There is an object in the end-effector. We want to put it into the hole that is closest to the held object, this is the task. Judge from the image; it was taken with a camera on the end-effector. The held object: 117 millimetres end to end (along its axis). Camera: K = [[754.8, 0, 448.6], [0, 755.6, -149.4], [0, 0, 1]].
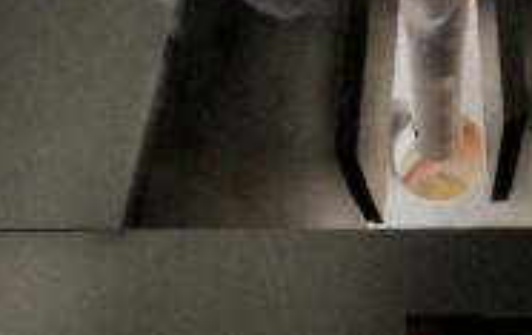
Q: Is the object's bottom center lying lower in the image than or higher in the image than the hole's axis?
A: Higher
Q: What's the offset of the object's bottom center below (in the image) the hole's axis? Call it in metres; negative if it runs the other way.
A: -0.0020
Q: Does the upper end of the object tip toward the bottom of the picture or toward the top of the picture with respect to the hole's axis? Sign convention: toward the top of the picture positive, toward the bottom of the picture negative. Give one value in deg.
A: 7.1
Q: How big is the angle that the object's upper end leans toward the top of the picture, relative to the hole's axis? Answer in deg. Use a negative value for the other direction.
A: 7.1
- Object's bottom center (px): (438,139)
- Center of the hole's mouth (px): (439,151)
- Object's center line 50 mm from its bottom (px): (436,57)
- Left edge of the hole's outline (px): (392,151)
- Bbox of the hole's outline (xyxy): [393, 104, 485, 201]
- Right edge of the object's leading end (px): (461,139)
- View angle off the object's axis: 21.8°
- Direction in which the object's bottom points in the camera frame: [0.00, 0.68, 0.74]
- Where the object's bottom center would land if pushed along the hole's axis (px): (438,144)
